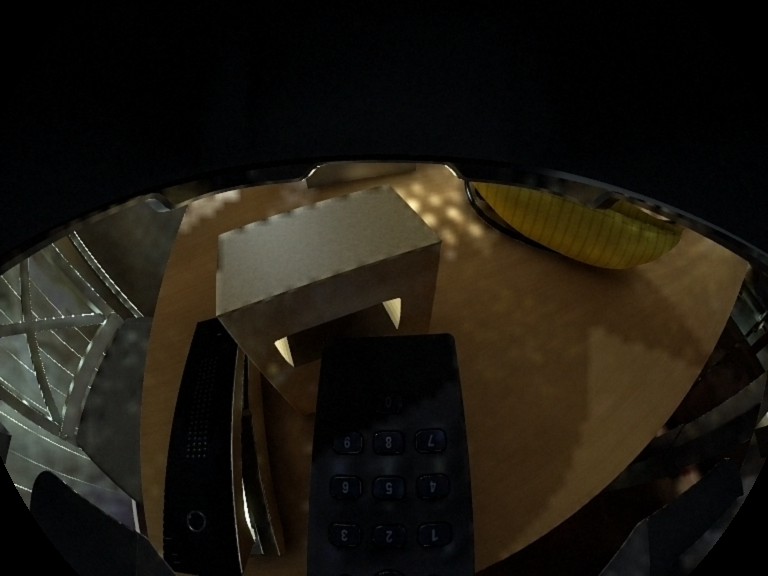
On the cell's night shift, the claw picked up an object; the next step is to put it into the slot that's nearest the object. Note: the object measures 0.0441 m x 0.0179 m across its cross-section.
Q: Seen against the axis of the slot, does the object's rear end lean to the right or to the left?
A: Left
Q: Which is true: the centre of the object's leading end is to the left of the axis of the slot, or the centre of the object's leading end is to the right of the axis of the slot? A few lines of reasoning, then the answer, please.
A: Leading end at (389, 346), slot at (342, 335)
Gap along the axis ≈ 12.6 mm
Pushed straight in, it lands at (375, 320)
Its miss has a component of 36.6 px to the right
Scale that way ≈ 2.65 px/mm
Offset = 36.6 / 2.65 = 13.8 mm
Answer: Right
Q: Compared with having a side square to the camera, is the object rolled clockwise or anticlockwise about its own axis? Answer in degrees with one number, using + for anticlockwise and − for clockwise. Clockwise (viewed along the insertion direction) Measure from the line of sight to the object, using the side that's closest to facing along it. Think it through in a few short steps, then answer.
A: Across its leading end, its midline runs from (329, 348) to (450, 343)
Square to the camera, that would run from (328, 346) to (449, 344)
So it's rolled about 3° anticlockwise
Answer: +3
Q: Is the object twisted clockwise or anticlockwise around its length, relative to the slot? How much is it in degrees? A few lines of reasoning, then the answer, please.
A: Across its leading end, its midline runs from (329, 348) to (450, 343)
Matched to the slot, that would run from (328, 346) to (450, 344)
So it's rolled about 2° anticlockwise
Answer: Anticlockwise, 2°
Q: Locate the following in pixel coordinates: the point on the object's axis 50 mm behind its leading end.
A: (390, 492)
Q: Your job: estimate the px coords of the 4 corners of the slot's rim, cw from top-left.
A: (272, 340), (400, 295), (400, 329), (291, 368)
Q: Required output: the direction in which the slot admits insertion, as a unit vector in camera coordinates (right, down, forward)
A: [-0.39, -0.68, 0.62]
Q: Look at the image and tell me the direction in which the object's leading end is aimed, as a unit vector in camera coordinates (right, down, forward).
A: [0.00, -0.77, 0.64]
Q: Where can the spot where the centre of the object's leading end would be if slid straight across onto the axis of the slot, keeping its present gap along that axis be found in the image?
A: (353, 362)
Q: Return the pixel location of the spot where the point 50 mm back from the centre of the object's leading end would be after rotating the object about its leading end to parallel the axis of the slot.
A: (458, 475)
